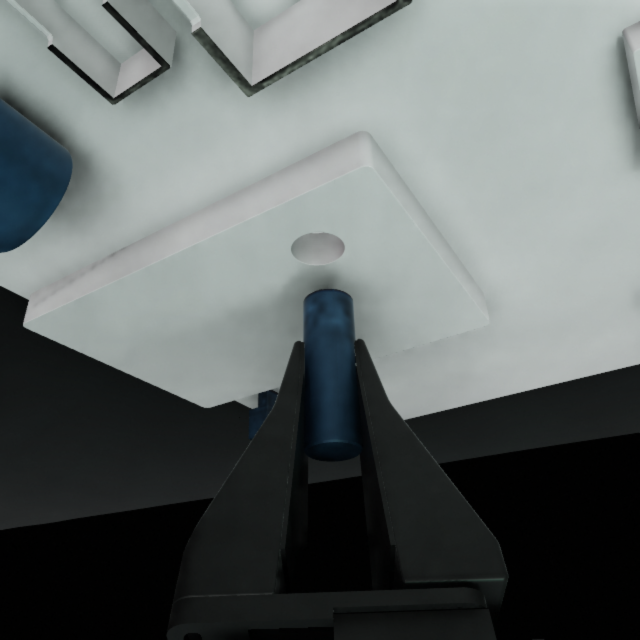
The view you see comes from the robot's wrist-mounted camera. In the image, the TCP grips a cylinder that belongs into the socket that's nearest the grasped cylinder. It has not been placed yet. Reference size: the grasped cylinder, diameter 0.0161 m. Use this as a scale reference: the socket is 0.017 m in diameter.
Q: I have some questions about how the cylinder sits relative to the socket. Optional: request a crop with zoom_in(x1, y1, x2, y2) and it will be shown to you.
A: zoom_in(150, 160, 500, 510)
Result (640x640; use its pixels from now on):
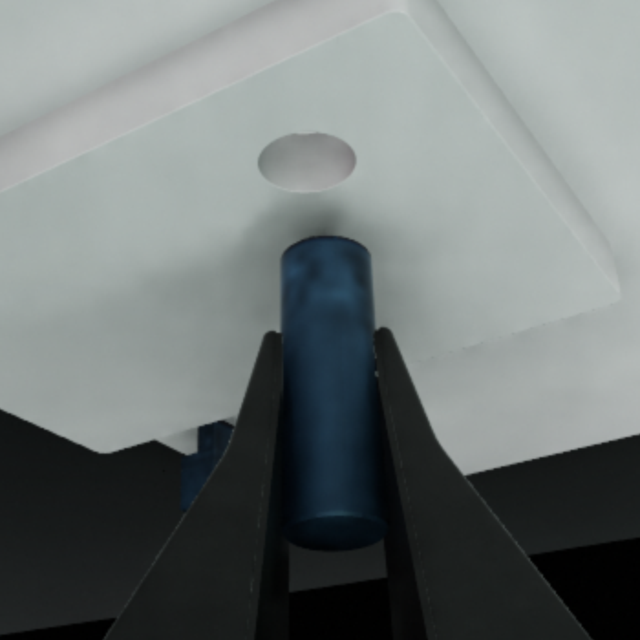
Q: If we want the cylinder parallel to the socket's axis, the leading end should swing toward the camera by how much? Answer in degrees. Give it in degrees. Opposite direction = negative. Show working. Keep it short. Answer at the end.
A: Leading end at (325, 260)
30 mm back along its center line: (331, 415)
If it were straight, that would be at (333, 419)
The difference has a component of 3.6 px toward the camera
At about 2.52 px/mm, that's 3.6 / 2.52 = 1.4 mm
Its back end leans asin(1.4 / 30) = 3° that way, so its leading end points away from the camera
=> 3
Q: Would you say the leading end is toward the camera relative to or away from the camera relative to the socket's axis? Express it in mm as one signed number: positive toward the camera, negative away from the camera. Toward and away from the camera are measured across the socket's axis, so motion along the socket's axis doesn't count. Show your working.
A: Leading end at (325, 260), socket at (307, 163)
Gap along the axis ≈ 15.6 mm
Pushed straight in, it lands at (322, 187)
Its miss has a component of 24.3 px away from the camera
Scale that way ≈ 3.35 px/mm
Offset = 24.3 / 3.35 = 7.3 mm
=> -7.3
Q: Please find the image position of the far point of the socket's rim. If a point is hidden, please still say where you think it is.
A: (308, 192)
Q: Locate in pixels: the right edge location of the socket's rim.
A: (356, 161)
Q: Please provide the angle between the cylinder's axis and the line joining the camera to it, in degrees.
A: 55°
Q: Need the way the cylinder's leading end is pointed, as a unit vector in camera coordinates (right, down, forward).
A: [-0.02, -0.84, 0.54]
